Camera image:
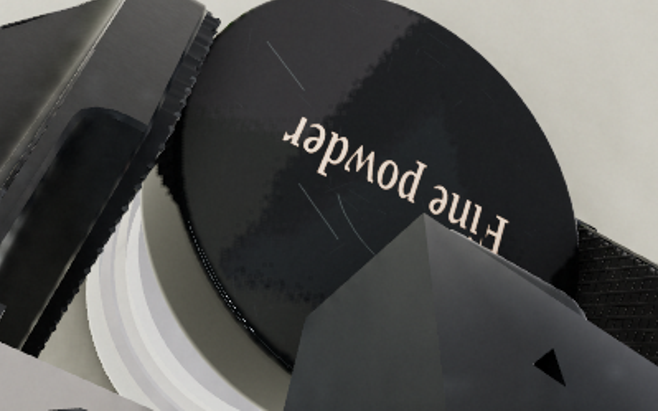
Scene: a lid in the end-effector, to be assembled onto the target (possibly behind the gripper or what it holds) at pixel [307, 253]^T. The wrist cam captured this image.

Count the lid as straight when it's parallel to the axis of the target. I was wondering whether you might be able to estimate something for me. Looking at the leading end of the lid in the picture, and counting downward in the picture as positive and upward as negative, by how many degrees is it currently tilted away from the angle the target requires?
+7°

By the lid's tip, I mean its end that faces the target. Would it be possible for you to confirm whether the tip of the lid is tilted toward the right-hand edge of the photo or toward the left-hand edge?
It is tilted toward the left-hand edge.
